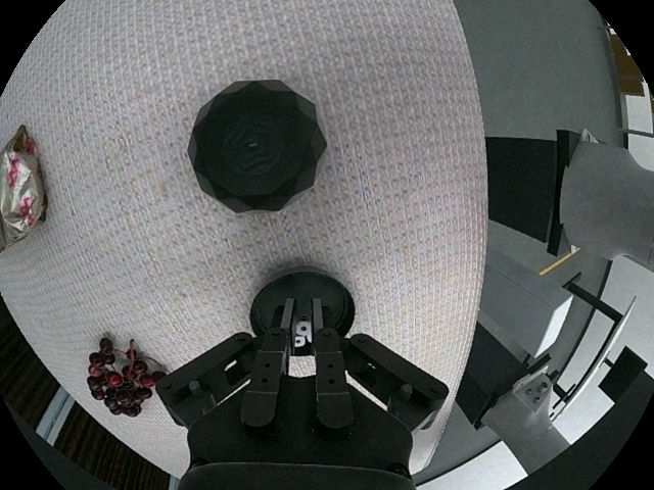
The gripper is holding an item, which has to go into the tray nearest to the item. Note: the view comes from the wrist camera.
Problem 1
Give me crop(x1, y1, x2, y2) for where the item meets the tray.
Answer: crop(220, 240, 390, 410)
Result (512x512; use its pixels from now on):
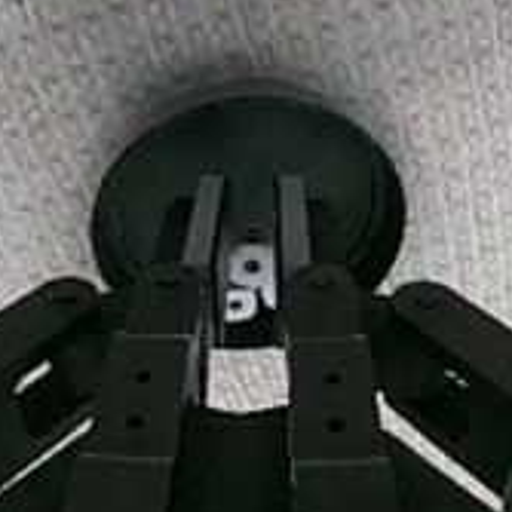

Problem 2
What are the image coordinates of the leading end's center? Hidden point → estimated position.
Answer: [253, 244]

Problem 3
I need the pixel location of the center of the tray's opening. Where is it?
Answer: [251, 240]

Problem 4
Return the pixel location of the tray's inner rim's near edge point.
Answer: [227, 103]

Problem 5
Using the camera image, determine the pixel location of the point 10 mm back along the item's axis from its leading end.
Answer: [252, 263]

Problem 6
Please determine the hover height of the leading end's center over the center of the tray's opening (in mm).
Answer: 1.4 mm

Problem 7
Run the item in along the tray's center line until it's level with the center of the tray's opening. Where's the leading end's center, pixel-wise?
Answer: [252, 241]

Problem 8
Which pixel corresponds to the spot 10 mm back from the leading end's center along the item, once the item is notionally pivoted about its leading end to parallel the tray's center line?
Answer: [258, 270]

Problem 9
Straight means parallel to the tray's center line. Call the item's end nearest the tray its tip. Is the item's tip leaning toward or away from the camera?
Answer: It's leaning away from the camera.

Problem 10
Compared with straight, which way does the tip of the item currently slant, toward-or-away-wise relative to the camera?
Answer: Away from the camera

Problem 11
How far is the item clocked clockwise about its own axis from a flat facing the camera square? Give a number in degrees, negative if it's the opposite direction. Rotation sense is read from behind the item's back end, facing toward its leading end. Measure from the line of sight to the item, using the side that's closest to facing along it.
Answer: -2.5

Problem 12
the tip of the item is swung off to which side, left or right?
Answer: right

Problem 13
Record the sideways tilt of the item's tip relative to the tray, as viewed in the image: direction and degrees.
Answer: Right, 6.8°

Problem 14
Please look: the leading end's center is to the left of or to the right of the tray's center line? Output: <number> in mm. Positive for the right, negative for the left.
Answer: 0.2

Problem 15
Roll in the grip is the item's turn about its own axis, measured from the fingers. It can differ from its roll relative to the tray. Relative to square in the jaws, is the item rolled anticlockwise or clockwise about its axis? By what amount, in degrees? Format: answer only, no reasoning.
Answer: Clockwise, 2.2°

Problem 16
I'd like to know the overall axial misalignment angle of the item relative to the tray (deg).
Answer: 13.5°
